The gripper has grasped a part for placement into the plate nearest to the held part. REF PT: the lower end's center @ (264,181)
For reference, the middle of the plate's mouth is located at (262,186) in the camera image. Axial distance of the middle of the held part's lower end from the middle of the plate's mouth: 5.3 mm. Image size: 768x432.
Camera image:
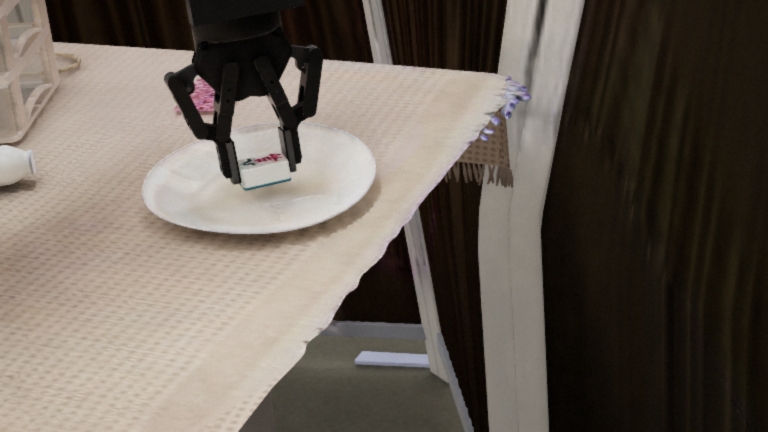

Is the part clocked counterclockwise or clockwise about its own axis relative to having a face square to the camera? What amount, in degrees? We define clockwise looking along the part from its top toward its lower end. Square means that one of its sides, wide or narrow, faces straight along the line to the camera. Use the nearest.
Counterclockwise, 9°
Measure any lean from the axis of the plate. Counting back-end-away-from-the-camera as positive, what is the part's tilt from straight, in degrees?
7 degrees
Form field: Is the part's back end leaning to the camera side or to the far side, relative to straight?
The back end leans 7° to the far side.
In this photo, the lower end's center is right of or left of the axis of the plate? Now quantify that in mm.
Right, 1.9 mm
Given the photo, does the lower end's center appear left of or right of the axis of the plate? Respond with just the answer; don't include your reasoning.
Right
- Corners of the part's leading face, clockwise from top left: (236,181), (283,170), (292,180), (244,191)
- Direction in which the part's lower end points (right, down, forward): [0.14, 0.93, 0.33]
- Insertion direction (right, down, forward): [0.08, 0.89, 0.44]
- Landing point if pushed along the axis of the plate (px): (264,186)
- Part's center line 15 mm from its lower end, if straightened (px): (262,165)
